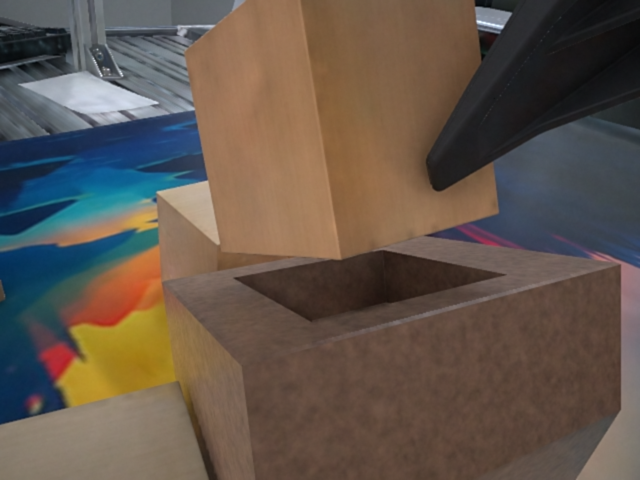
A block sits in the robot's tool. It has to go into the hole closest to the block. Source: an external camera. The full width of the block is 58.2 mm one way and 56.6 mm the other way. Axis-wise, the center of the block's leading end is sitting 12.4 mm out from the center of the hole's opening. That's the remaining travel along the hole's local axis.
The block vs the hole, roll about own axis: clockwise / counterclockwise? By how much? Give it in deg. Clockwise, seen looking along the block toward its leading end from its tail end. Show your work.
Across its leading end, its midline runs from [269, 256] to [420, 217]
Matched to the hole, that would run from [261, 255] to [430, 217]
So it's rolled about 10° counterclockwise
=> counterclockwise, 10°

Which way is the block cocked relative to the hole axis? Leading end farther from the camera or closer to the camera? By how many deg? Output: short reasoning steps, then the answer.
If it were straight, the block would be seen about 82° from end-on
It's seen about 83° from end-on
Its tail end leans 83 - 82 = 1° farther from the camera, so its leading end points closer to the camera
=> closer, 1°

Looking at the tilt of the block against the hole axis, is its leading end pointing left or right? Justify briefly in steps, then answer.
Leading end at [353, 234]
50 mm back along its center line: [325, 56]
If it were straight, that would be at [338, 53]
The difference has a component of 12.7 px left
At about 3.65 px/mm, that's 12.7 / 3.65 = 3.5 mm
Its tail end leans asin(3.5 / 50) = 4° that way, so its leading end points right
=> right
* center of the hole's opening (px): [356, 276]
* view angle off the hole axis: 77°
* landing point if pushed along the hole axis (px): [356, 276]
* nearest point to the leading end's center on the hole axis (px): [353, 234]
